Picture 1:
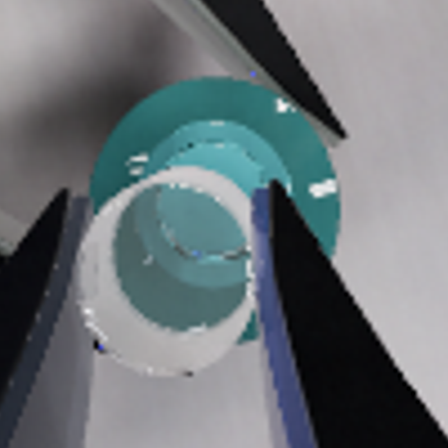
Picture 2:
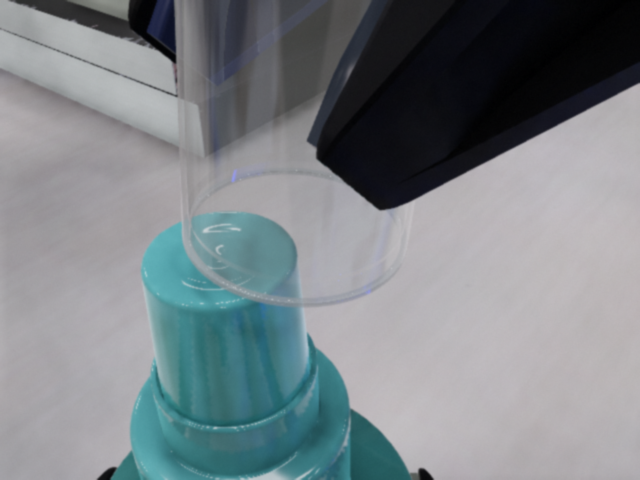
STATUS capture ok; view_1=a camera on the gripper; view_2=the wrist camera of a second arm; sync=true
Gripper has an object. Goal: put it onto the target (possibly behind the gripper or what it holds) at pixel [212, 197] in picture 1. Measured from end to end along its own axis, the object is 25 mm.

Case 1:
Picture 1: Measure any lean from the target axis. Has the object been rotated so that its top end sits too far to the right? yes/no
no

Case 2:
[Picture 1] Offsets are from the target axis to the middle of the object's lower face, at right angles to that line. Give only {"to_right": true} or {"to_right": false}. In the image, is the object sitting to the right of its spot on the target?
{"to_right": false}

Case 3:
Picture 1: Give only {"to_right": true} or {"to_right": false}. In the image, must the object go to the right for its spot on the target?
{"to_right": true}

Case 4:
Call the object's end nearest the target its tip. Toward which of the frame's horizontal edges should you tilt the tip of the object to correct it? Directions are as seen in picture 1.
Toward the bottom edge

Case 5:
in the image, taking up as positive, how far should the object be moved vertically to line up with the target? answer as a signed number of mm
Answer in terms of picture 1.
+6 mm
